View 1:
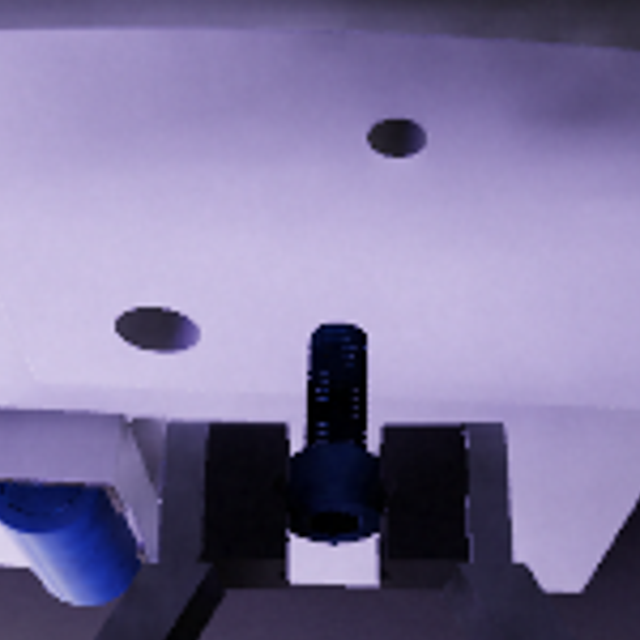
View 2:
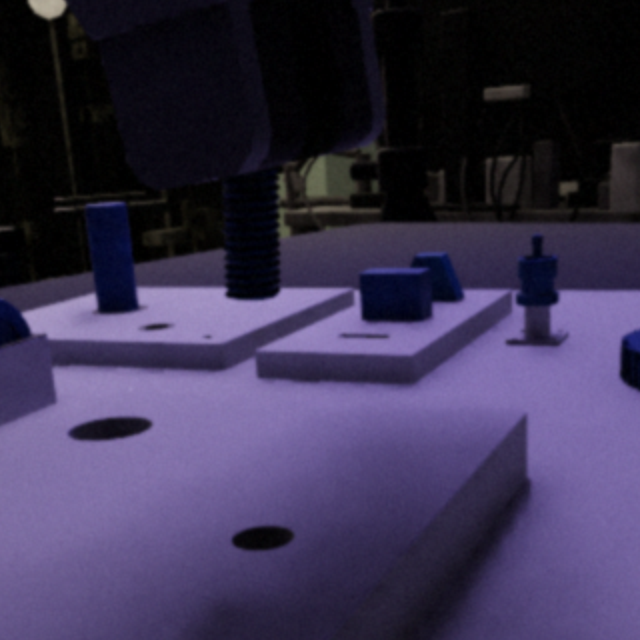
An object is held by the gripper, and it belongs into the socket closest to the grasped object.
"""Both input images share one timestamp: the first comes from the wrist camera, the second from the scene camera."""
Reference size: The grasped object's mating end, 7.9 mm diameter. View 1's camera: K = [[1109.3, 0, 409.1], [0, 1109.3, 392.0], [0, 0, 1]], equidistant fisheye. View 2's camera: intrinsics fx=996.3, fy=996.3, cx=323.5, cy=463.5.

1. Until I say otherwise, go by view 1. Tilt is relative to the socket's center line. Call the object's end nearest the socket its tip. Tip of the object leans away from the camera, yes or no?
Yes
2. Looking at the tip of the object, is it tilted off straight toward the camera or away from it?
Away
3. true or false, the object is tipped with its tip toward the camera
false
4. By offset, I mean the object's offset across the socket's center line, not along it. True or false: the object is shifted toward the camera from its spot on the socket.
False
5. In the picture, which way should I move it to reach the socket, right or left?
right
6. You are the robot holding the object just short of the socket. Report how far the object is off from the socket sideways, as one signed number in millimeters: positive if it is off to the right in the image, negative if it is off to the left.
-7.0 mm
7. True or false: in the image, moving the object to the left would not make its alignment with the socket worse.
False
